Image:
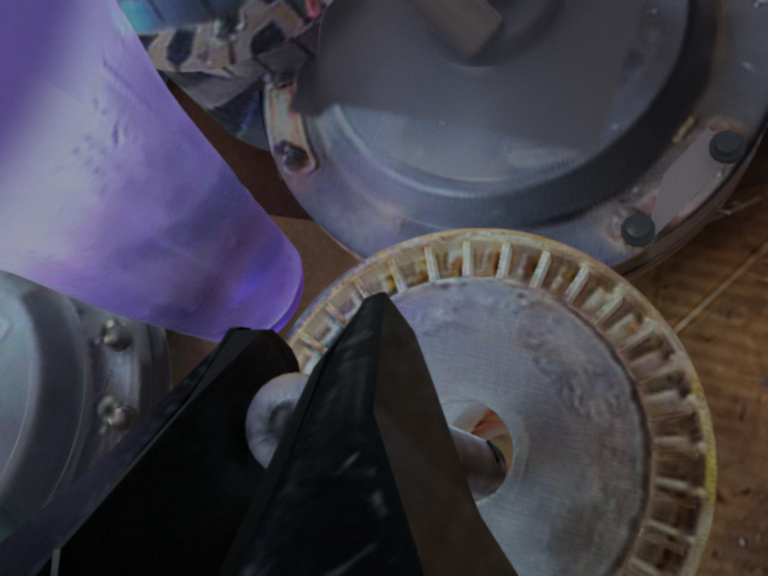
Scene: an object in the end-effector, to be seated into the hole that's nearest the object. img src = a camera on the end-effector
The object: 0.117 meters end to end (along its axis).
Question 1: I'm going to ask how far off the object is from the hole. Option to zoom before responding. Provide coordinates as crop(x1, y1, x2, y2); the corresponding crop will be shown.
crop(360, 266, 670, 576)
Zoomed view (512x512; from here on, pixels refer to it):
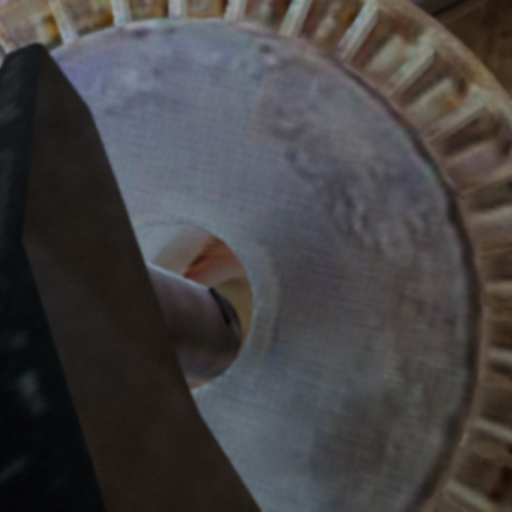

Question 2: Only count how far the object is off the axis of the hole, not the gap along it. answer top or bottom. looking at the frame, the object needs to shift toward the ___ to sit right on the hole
top

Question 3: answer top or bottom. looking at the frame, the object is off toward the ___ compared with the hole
bottom

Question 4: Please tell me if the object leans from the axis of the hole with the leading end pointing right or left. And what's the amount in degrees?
0°
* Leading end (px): (196, 333)
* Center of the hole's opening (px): (168, 305)
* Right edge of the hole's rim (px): (253, 303)
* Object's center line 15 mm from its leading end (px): (176, 328)
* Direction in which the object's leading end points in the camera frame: [0.29, 0.25, 0.92]

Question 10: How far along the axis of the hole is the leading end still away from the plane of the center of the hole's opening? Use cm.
Can't tell exactly from nearly end-on: about 0.00 to 2.00 cm. A look from the side would help.
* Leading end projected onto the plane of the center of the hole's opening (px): (213, 339)
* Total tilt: 1°
